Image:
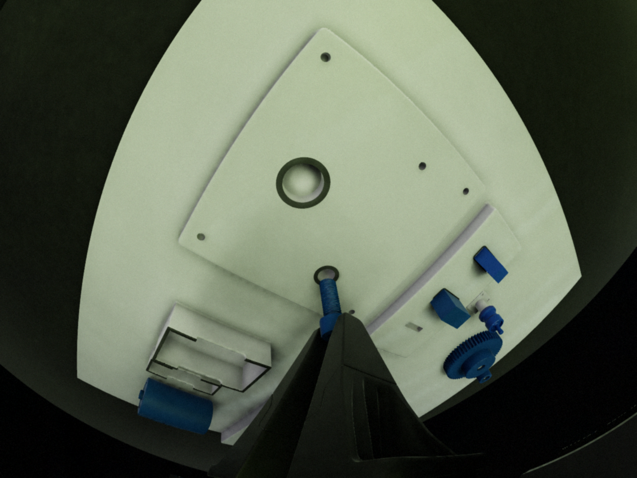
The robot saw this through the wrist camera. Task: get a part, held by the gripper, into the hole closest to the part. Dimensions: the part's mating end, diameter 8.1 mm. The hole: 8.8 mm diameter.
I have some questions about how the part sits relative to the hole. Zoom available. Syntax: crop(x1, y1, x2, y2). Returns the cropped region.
crop(280, 260, 380, 360)
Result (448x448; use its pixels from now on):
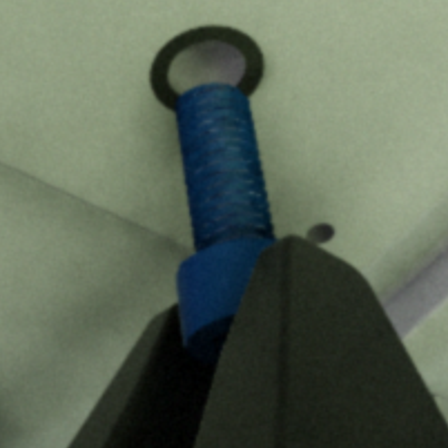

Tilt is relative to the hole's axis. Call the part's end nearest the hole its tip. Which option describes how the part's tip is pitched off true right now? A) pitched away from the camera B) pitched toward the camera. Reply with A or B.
B

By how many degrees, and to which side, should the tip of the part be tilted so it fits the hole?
4° to the left
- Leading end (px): [212, 104]
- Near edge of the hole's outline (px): [199, 41]
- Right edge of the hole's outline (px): [246, 62]
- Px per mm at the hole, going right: 9.0
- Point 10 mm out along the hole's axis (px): [223, 130]
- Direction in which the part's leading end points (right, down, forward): [-0.11, -0.70, 0.71]
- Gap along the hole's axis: 5.2 mm
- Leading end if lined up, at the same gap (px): [215, 102]
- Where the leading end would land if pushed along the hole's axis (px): [204, 75]
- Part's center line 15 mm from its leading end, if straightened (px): [237, 200]
